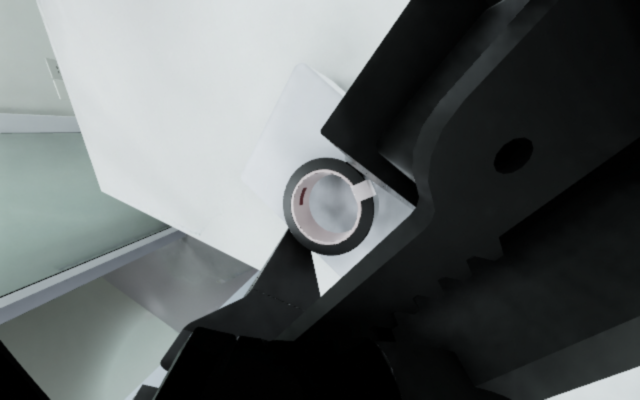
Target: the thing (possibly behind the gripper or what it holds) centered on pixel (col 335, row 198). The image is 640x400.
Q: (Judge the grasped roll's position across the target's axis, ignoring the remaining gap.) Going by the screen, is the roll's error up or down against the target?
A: The error is up on the screen.

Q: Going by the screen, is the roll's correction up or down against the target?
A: The correction is down on the screen.
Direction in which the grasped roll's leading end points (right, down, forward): [0.41, -0.09, 0.91]
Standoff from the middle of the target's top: 14.4 mm

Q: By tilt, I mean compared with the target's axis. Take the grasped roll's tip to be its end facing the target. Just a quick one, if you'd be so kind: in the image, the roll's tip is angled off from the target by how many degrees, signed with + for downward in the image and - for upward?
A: +13°

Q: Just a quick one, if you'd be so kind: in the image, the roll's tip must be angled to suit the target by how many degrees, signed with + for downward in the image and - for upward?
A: -13°
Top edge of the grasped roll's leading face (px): [340, 161]
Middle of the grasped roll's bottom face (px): [335, 203]
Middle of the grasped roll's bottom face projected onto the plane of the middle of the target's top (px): [341, 196]

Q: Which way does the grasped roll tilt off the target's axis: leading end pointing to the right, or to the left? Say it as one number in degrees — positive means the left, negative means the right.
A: -2
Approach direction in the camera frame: [0.39, -0.32, 0.86]

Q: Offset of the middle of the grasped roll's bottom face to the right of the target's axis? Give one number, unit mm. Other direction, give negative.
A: 4.8
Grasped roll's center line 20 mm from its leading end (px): [323, 207]
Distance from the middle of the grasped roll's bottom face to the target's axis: 5.1 mm
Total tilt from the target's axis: 13°
